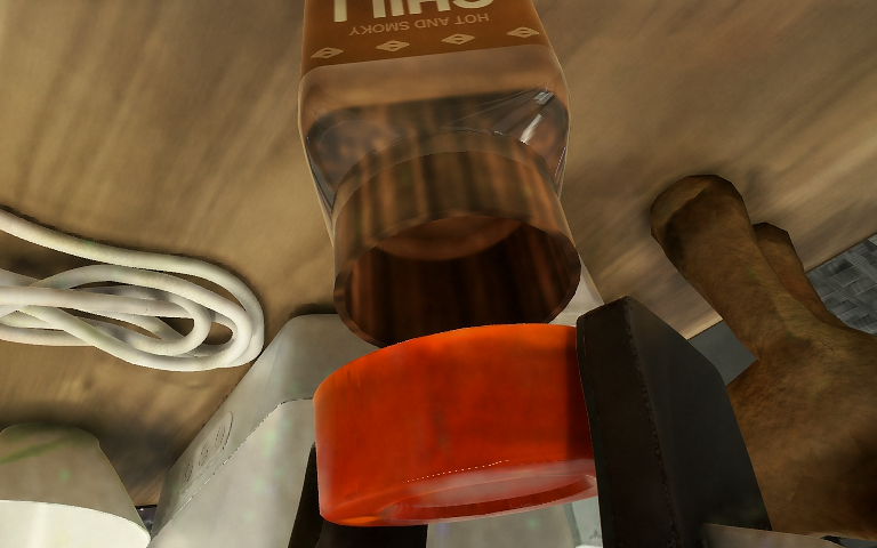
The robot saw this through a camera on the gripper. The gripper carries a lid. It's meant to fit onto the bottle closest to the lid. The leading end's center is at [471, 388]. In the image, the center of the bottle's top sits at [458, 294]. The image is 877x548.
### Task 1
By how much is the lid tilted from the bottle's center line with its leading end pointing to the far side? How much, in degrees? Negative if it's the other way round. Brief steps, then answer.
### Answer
Leading end at [471, 388]
10 mm back along its center line: [482, 459]
If it were straight, that would be at [481, 456]
The difference has a component of 4.1 px to the far side
At about 2.67 px/mm, that's 4.1 / 2.67 = 1.5 mm
Its tail end leans asin(1.5 / 10) = 9° that way, so its leading end points to the near side
=> -9
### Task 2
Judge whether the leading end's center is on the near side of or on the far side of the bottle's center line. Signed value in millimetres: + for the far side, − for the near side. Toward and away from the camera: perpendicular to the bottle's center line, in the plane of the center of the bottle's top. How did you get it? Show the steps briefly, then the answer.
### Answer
Leading end at [471, 388], bottle at [458, 294]
Gap along the axis ≈ 13.2 mm
Pushed straight on, it lands at [459, 313]
Its miss has a component of 18.7 px to the far side
Scale that way ≈ 3.69 px/mm
Offset = 18.7 / 3.69 = 5.1 mm
=> +5.1
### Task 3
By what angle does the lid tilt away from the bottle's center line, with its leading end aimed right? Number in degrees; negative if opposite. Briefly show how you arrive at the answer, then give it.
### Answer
Leading end at [471, 388]
10 mm back along its center line: [482, 459]
If it were straight, that would be at [481, 456]
The difference has a component of 0.1 px left
At about 7.42 px/mm, that's 0.1 / 7.42 = 0.0 mm
Its tail end leans asin(0.0 / 10) = 0° that way
=> 0
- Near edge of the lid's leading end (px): [461, 326]
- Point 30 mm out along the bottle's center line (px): [490, 495]
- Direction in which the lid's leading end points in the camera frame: [-0.12, -0.86, 0.49]
